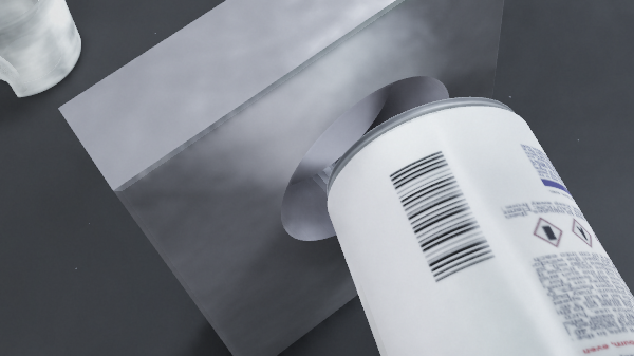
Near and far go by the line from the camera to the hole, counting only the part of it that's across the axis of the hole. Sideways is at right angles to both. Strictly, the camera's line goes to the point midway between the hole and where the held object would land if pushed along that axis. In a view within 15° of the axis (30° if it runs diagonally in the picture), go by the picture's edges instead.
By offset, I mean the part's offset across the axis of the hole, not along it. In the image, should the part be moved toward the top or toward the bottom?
Bottom
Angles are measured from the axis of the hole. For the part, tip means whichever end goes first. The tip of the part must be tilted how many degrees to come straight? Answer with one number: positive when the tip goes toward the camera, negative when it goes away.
+8°
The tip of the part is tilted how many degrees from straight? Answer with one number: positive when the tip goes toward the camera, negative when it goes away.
-8°
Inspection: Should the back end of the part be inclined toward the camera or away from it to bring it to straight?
The back end should be inclined 8° away from the camera.
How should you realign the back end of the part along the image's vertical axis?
Tilt it up
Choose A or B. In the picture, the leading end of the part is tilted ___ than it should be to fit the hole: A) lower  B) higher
B
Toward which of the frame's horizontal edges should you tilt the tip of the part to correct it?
Toward the bottom edge
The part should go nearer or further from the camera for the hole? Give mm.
Nearer, 4.5 mm.
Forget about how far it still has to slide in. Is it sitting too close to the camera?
No
